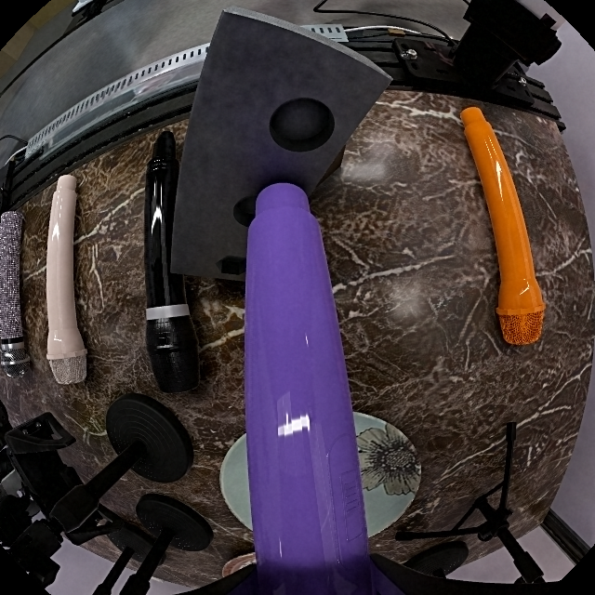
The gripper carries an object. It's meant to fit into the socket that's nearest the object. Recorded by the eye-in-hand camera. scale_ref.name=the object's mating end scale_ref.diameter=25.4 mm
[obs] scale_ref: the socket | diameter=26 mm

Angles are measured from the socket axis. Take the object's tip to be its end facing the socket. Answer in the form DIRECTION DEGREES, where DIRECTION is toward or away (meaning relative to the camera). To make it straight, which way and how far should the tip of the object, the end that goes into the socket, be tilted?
toward 4
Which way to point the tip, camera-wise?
Toward the camera.
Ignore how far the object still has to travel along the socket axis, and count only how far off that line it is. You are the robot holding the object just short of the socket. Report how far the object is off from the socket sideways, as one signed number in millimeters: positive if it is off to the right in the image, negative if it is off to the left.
+12.4 mm
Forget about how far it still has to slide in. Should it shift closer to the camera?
No
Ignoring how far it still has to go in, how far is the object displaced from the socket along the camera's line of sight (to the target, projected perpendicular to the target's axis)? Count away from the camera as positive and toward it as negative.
-10.3 mm
